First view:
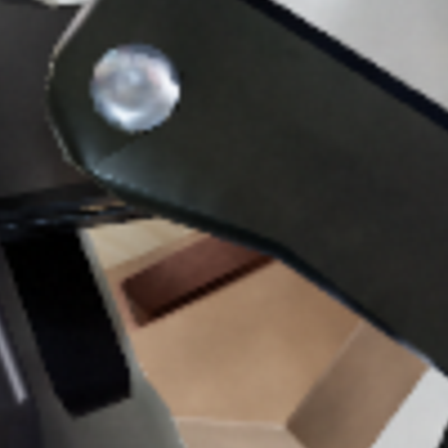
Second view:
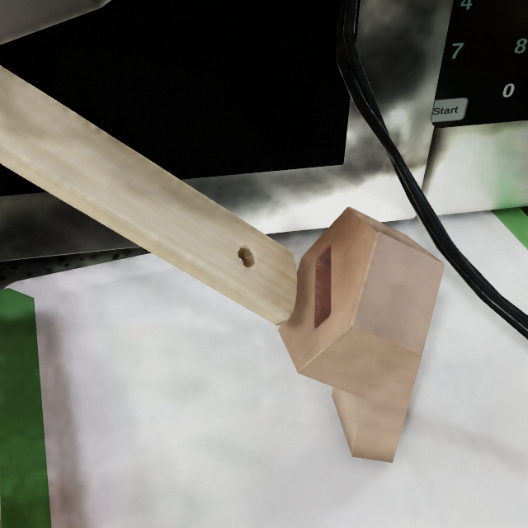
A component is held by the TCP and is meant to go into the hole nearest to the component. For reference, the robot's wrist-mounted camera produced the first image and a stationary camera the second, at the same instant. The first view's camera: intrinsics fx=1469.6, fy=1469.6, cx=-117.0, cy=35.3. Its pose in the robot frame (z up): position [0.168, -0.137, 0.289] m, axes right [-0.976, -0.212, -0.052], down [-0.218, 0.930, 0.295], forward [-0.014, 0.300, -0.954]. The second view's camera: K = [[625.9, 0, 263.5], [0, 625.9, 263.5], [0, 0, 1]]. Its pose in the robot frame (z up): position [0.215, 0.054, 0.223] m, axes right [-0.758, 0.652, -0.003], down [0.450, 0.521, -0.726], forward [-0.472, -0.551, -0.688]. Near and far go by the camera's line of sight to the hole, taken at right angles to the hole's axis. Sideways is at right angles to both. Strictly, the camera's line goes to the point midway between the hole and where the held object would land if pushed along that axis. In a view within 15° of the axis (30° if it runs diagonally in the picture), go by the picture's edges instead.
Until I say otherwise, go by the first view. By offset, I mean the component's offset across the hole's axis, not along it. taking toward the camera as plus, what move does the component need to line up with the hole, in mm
+4.8 mm

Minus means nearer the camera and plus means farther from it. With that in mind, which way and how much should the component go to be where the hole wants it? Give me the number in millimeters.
-4.8 mm

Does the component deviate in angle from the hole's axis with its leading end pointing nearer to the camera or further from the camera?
further

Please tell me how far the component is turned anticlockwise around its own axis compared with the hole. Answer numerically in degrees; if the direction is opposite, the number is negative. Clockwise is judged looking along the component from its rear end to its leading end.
-4.7

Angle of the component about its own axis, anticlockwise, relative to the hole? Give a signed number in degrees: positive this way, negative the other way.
-4.7

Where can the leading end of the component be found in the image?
x=156, y=230

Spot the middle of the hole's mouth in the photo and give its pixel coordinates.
x=213, y=262

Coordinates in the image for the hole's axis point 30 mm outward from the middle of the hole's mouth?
x=137, y=171

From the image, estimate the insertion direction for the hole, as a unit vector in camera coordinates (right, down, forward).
[0.52, 0.54, 0.66]

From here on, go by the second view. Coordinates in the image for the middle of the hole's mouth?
x=322, y=285

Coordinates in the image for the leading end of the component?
x=292, y=292

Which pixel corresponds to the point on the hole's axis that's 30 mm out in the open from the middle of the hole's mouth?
x=243, y=250

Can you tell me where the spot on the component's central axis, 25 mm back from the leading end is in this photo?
x=234, y=256

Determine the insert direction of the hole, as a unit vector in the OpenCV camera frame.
[0.87, 0.38, 0.31]

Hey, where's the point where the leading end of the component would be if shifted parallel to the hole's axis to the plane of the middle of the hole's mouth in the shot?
x=316, y=302

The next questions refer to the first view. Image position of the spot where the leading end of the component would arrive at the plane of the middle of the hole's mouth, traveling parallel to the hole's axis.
x=179, y=257

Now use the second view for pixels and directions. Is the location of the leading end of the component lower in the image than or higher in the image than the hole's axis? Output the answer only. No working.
lower

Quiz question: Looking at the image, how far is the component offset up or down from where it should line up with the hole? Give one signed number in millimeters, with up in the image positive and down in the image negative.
-6.0 mm
